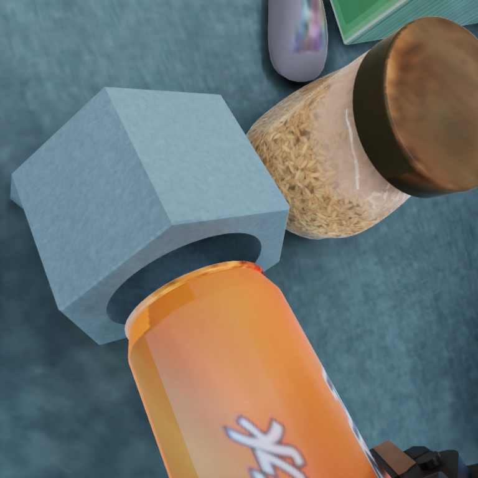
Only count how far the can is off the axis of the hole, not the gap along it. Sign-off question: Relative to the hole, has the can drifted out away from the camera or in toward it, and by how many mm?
Out away from the camera, 5.1 mm
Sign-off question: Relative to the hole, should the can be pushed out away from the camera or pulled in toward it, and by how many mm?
In toward the camera, 5.1 mm
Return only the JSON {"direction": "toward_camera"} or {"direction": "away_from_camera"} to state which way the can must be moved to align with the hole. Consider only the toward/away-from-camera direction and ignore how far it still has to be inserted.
{"direction": "toward_camera"}
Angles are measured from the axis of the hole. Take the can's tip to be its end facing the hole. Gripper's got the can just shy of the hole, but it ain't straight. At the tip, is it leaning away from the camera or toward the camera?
Away
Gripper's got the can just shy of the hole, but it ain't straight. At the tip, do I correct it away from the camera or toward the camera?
Toward
